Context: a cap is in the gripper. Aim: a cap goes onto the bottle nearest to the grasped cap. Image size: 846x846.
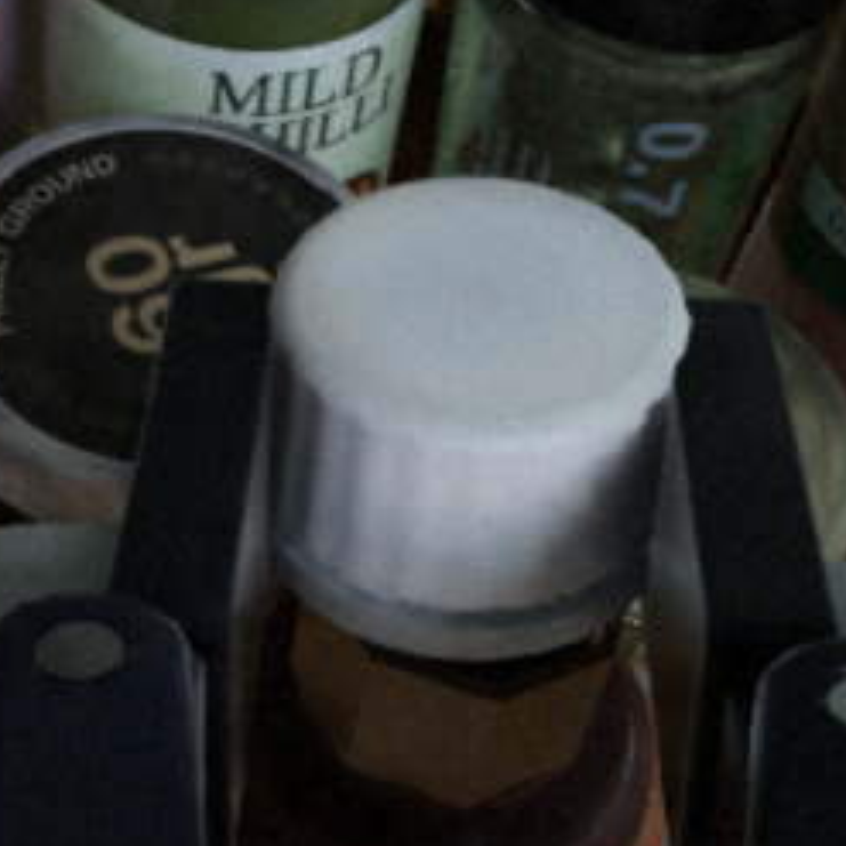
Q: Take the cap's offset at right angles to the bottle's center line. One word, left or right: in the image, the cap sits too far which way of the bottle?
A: left

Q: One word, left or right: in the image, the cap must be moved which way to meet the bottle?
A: right

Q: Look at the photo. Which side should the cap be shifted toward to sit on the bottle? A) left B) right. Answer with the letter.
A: B

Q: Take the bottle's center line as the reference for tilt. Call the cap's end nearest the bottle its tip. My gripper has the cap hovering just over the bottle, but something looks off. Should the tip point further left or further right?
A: Further left.

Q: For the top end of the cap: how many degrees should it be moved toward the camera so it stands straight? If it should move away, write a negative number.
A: +10°

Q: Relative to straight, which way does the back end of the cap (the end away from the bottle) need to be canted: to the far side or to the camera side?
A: Camera side

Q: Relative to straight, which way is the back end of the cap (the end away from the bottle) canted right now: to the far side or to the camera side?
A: Far side
